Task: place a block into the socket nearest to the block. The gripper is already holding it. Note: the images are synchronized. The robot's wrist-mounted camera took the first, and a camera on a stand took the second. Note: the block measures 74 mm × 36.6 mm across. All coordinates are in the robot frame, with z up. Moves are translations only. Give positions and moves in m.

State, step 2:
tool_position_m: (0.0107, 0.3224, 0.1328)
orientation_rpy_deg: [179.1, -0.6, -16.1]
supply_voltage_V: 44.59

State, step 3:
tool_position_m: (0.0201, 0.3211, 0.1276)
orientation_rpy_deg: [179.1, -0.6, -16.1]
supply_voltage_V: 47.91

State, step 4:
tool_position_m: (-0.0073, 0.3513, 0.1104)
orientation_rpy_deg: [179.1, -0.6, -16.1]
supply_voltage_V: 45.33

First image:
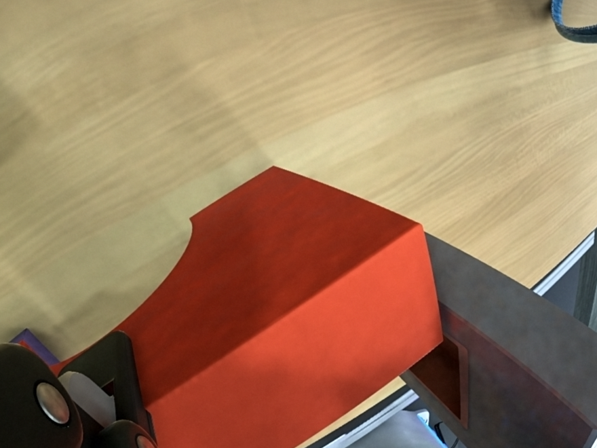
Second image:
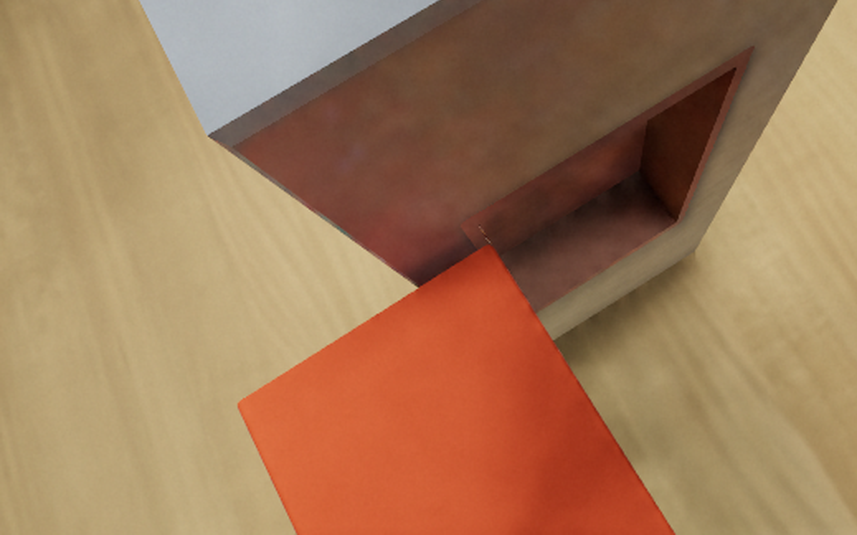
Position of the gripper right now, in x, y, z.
(-0.0073, 0.3513, 0.1104)
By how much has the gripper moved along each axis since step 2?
(-0.0180, 0.0289, -0.0224)
